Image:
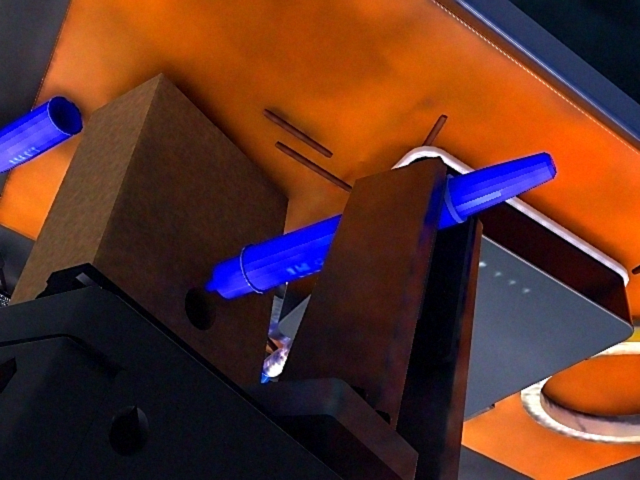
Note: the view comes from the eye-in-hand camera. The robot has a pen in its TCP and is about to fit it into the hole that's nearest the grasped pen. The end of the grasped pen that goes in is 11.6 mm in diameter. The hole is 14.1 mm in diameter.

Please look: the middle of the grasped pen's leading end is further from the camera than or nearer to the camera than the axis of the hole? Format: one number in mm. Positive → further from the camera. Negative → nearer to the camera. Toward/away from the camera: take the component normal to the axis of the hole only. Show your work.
Leading end at [206, 287], hole at [200, 308]
Gap along the axis ≈ 2.0 mm
Pushed straight in, it lands at [201, 289]
Its miss has a component of 6.2 px further from the camera
Scale that way ≈ 2.1 px/mm
Offset = 6.2 / 2.1 = 3.0 mm
So: 3.0
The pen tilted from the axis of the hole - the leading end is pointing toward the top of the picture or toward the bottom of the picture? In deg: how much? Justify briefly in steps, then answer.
Leading end at [206, 287]
50 mm back along its center line: [339, 240]
If it were straight, that would be at [339, 245]
The difference has a component of 4.1 px toward the top of the picture
At about 3.57 px/mm, that's 4.1 / 3.57 = 1.1 mm
Its rear end leans asin(1.1 / 50) = 1° that way, so its leading end points toward the bottom of the picture
So: 1 deg down
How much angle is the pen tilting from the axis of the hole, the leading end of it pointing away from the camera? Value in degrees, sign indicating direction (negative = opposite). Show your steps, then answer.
If it were straight, the pen would be seen about 50° from end-on
It's seen about 51° from end-on
Its rear end leans 51 - 50 = 1° further from the camera, so its leading end points nearer to the camera
So: -1
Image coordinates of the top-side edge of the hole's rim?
[194, 286]
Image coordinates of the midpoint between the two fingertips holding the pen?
[418, 205]
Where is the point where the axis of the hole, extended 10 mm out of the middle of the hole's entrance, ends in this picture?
[225, 300]
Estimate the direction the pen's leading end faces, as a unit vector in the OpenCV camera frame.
[-0.83, 0.30, 0.47]
